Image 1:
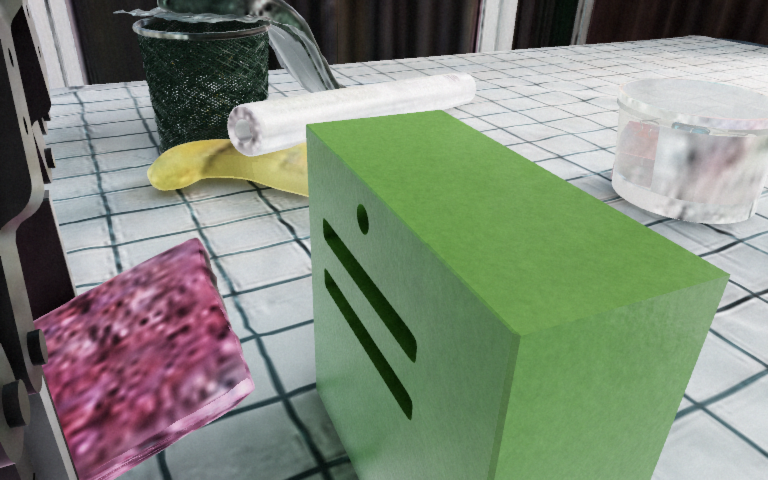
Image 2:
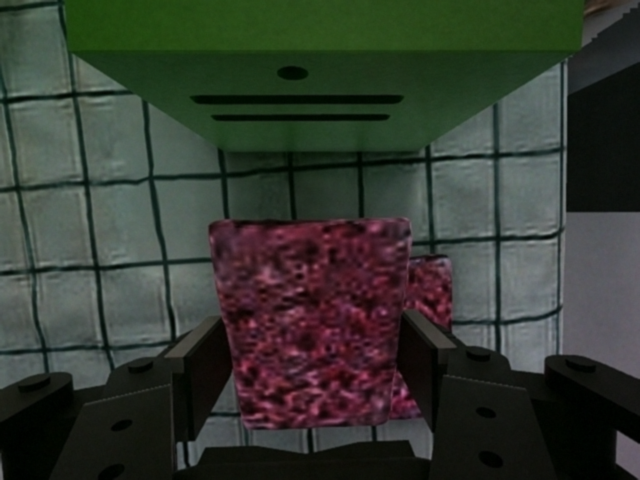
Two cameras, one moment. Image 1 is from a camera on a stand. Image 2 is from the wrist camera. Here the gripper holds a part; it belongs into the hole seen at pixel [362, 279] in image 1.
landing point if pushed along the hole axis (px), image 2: (308, 92)
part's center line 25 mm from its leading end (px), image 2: (311, 289)
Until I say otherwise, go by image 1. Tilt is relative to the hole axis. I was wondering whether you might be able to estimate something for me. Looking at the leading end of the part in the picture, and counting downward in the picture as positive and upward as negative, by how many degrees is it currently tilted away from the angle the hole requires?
-17°
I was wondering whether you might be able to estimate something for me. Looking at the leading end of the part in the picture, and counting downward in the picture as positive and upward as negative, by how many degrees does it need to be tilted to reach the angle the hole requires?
+17°
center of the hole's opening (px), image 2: (297, 99)
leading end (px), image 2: (309, 218)
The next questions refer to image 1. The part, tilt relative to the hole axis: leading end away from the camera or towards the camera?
towards
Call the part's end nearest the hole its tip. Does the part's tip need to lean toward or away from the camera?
It needs to lean away from the camera.
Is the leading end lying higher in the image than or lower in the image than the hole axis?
higher
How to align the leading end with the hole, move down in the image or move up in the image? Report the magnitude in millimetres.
2.8 mm down
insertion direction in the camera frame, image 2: [0.00, -1.00, -0.09]
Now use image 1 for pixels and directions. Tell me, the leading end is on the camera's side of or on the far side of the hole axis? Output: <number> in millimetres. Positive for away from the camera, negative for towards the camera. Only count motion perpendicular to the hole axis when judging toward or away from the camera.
-6.1
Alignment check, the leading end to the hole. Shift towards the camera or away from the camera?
away
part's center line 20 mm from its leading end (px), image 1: (144, 342)
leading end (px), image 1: (225, 297)
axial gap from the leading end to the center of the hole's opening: 35.7 mm
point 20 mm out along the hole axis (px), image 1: (288, 296)
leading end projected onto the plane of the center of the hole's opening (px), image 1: (367, 267)
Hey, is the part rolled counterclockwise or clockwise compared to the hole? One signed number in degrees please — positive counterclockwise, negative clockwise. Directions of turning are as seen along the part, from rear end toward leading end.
-1
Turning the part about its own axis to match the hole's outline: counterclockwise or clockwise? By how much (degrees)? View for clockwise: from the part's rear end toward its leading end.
1 degree counterclockwise
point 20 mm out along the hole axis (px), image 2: (298, 167)
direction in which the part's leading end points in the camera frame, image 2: [-0.01, -0.90, -0.44]
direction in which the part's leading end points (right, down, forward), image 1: [0.86, -0.48, 0.18]
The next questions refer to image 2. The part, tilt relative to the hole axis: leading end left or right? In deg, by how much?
2 degrees left
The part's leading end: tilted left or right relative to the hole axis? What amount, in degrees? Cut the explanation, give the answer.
2 degrees left
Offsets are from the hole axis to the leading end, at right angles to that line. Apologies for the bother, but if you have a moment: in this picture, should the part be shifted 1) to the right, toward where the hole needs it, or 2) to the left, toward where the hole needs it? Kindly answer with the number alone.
2
